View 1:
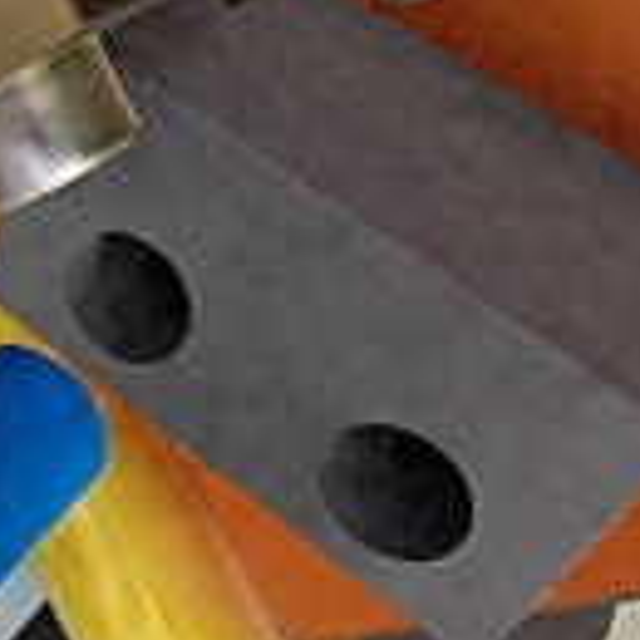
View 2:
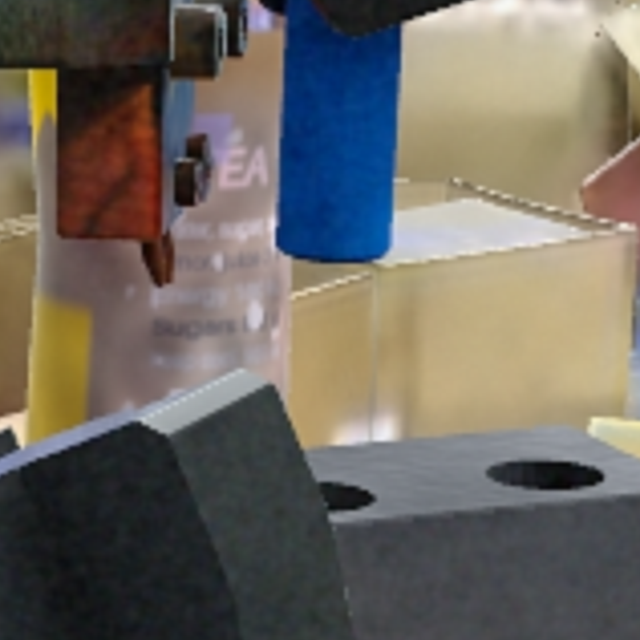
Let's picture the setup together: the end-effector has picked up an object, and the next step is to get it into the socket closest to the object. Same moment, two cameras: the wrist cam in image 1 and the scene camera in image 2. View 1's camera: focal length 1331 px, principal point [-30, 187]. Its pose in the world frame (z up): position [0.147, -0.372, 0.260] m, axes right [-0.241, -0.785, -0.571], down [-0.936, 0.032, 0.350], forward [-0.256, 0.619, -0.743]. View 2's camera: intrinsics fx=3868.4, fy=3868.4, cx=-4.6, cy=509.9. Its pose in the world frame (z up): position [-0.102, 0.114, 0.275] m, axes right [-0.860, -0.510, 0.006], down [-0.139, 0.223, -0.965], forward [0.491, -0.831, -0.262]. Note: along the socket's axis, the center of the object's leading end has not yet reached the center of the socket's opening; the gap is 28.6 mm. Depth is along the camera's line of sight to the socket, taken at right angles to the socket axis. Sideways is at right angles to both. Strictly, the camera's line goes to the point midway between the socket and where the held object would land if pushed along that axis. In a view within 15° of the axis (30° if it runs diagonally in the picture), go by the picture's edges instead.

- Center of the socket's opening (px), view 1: [125, 298]
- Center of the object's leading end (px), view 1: [37, 416]
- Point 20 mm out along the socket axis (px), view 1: [20, 388]
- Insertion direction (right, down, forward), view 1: [0.57, -0.35, 0.74]
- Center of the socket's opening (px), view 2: [314, 496]
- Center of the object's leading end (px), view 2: [332, 253]
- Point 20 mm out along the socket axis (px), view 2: [318, 336]
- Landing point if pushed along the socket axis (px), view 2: [326, 479]
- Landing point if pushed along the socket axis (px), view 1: [191, 278]
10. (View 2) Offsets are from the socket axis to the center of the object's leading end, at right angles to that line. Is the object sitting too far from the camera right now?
Yes
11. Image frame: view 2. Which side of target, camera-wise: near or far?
Far.
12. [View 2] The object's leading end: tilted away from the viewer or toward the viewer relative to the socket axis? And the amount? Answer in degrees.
0 deg
